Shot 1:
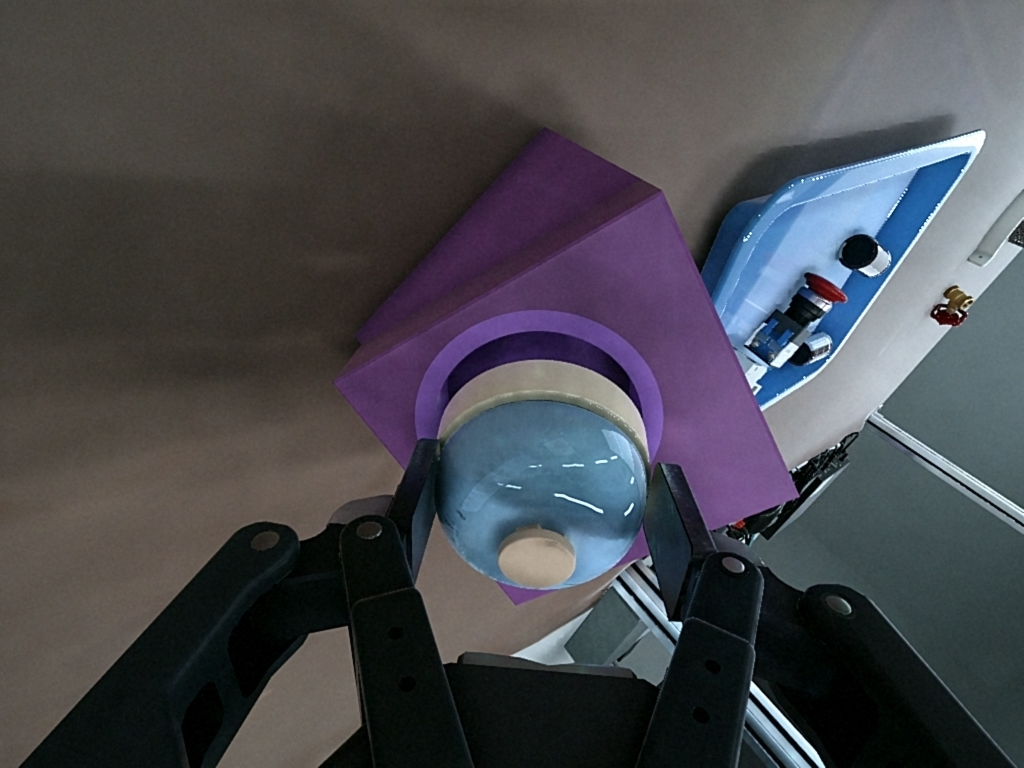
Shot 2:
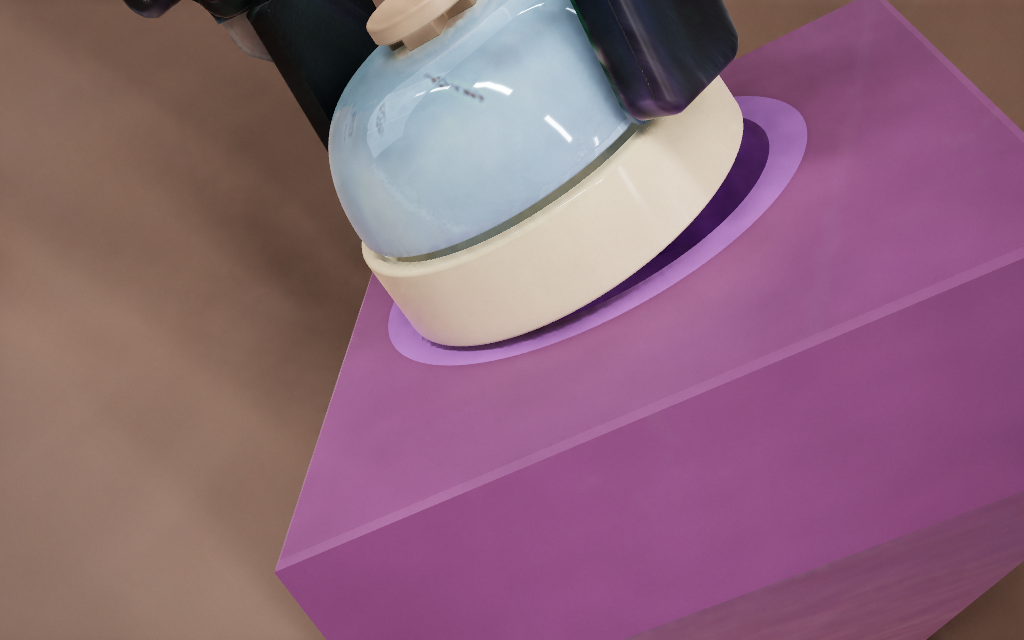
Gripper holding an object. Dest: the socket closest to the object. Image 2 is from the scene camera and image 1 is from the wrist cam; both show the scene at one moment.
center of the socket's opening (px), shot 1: [537, 428]
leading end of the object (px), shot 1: [540, 447]
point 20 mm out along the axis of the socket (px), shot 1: [537, 463]
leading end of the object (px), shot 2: [568, 209]
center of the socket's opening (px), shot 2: [586, 219]
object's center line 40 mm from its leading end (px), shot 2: [435, 17]
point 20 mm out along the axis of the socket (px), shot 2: [534, 122]
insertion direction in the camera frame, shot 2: [0.47, 0.79, 0.39]
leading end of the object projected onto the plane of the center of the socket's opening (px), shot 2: [580, 232]
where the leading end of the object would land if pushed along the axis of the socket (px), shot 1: [540, 439]

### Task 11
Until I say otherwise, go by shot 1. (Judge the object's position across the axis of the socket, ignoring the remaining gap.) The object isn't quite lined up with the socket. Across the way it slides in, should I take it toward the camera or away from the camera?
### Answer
toward

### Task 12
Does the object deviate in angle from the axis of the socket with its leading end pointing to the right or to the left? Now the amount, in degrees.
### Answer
right, 2 degrees

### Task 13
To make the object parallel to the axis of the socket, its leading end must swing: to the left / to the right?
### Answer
left

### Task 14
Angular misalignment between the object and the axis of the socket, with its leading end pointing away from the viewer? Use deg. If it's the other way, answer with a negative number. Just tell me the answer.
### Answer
-7

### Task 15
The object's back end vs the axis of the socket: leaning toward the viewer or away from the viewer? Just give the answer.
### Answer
away
